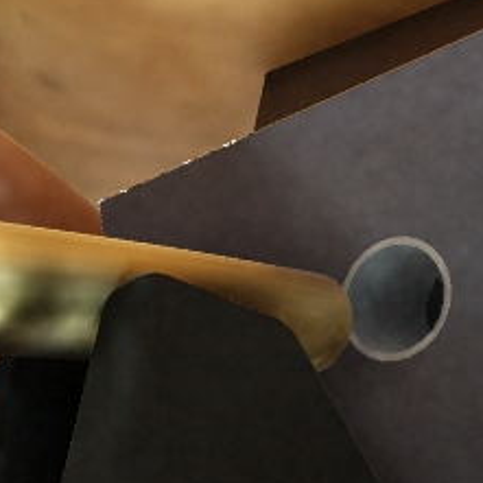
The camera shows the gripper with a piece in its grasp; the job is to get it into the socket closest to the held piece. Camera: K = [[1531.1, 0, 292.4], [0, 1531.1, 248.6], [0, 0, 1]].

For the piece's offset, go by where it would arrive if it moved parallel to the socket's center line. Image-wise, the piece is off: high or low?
Low

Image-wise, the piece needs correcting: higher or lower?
Higher

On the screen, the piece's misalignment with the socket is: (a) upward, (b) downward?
(b) downward

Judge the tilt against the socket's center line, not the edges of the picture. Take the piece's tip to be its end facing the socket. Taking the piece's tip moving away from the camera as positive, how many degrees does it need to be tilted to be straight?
-4°

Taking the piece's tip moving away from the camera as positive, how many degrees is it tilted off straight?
4°
